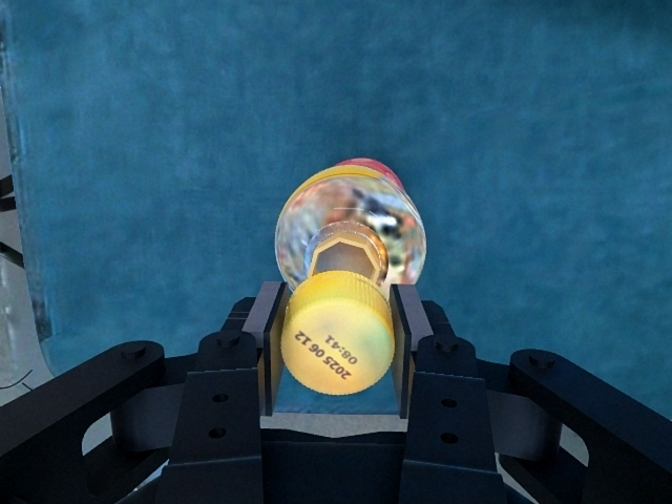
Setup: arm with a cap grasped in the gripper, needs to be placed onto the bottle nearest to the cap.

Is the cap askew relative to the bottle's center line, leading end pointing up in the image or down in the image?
Up

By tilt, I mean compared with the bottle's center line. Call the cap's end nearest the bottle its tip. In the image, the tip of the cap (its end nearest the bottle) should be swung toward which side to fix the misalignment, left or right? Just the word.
right

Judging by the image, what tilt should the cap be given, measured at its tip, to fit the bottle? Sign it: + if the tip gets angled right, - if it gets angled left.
3°

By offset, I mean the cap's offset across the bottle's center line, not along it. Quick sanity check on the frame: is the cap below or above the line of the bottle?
Below

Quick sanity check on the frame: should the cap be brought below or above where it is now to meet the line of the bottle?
Above

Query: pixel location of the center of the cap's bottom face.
[338, 318]

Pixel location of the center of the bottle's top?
[343, 273]

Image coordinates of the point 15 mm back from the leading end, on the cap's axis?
[337, 347]

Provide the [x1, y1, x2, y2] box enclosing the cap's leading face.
[285, 270, 391, 362]

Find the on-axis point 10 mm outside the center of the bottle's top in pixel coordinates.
[341, 280]

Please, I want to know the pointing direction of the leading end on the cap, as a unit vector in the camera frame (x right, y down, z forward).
[0.02, -0.40, 0.92]

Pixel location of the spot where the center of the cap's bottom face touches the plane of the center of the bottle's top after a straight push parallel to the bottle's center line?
[345, 286]
